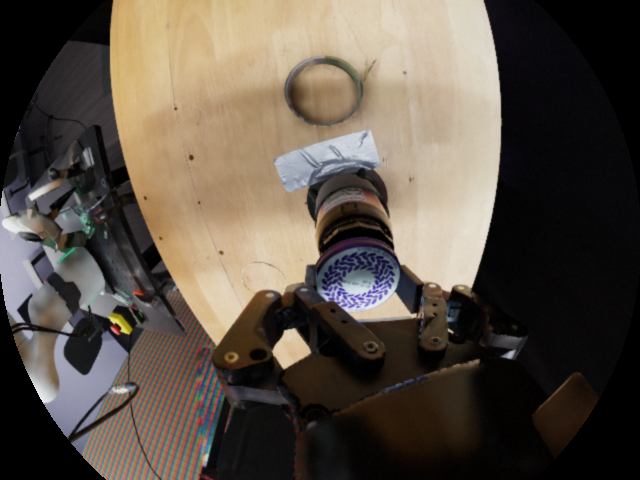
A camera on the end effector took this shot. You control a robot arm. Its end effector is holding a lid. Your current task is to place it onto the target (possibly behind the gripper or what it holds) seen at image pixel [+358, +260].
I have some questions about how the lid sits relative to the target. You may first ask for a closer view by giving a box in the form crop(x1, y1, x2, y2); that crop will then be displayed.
crop(280, 180, 440, 340)
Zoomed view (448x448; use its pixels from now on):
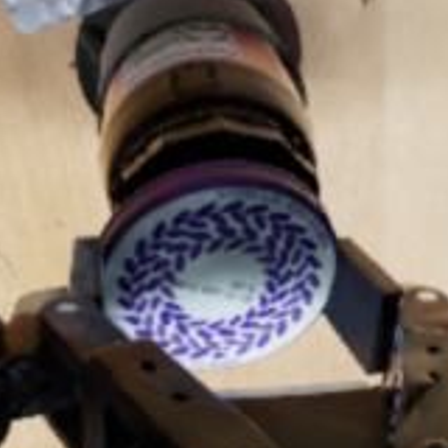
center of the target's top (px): [219, 225]
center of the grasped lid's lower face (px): [215, 266]
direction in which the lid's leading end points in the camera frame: [-0.02, -0.49, 0.87]
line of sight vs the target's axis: 36°
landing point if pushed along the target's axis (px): [212, 242]
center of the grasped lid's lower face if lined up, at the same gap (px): [222, 248]

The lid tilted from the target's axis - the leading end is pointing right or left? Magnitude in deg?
4° left

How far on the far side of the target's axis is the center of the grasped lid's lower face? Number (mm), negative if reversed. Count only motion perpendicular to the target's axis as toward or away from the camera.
6

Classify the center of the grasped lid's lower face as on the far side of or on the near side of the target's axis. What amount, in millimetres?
6 mm to the far side
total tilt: 4°
